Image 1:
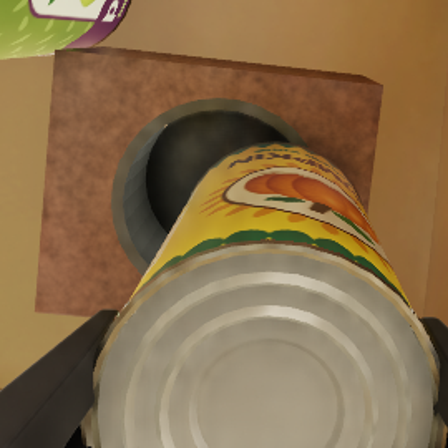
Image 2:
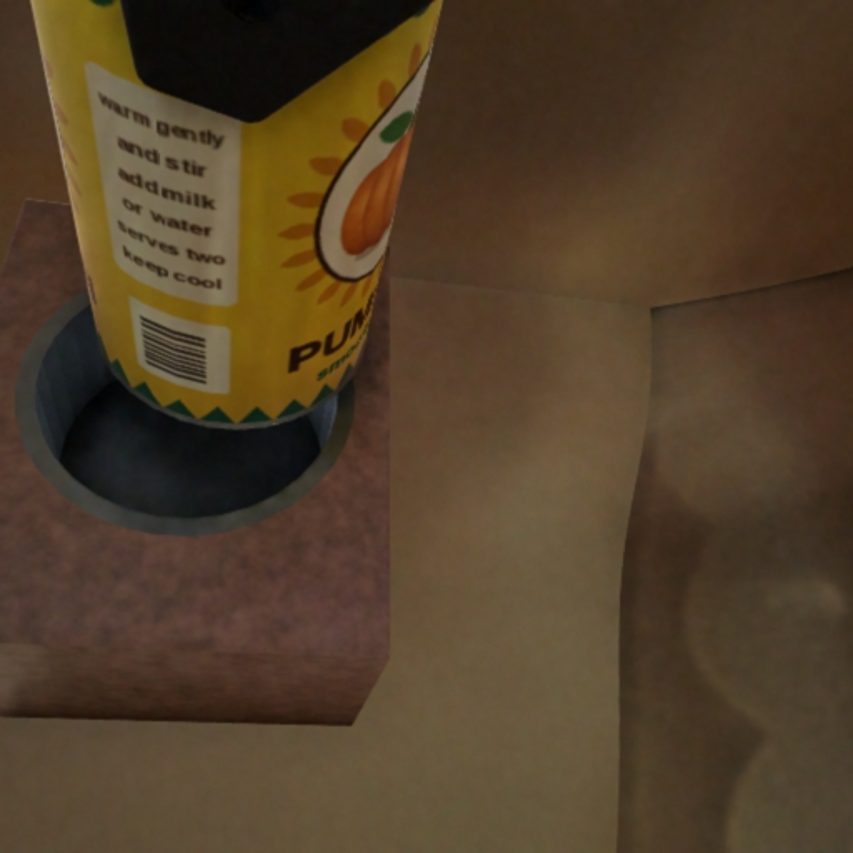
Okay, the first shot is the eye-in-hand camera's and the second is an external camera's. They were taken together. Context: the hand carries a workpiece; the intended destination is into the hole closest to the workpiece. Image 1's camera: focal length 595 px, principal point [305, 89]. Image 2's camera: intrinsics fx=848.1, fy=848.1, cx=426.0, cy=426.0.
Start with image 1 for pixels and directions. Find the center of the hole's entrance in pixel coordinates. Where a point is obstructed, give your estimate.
[218, 203]
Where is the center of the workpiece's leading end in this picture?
[275, 231]
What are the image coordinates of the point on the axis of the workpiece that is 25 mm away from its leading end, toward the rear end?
[273, 263]
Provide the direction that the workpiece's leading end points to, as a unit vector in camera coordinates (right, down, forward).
[-0.04, -0.08, 1.00]
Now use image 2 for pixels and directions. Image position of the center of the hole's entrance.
[192, 386]
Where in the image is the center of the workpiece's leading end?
[235, 317]
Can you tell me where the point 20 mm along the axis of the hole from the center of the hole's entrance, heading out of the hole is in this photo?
[190, 321]
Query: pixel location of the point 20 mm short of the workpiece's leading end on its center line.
[237, 249]
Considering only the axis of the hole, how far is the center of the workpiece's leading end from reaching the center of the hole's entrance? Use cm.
0.09 cm
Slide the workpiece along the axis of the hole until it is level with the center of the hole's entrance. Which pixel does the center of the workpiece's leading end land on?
[235, 320]
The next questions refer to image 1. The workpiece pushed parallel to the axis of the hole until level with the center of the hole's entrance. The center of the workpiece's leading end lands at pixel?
[275, 230]
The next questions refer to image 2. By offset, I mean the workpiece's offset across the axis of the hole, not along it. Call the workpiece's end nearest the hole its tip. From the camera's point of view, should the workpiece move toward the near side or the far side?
Toward the near side.
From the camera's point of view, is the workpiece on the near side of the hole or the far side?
The far side.
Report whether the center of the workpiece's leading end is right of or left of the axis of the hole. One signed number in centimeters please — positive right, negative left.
0.83
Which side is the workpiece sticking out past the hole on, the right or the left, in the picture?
right
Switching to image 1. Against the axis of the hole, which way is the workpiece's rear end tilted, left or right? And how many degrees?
0 deg
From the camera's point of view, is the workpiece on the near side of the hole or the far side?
The far side.
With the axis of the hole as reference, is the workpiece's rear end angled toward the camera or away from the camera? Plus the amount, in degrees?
0 deg
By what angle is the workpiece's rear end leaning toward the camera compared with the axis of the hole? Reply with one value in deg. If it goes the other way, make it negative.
0
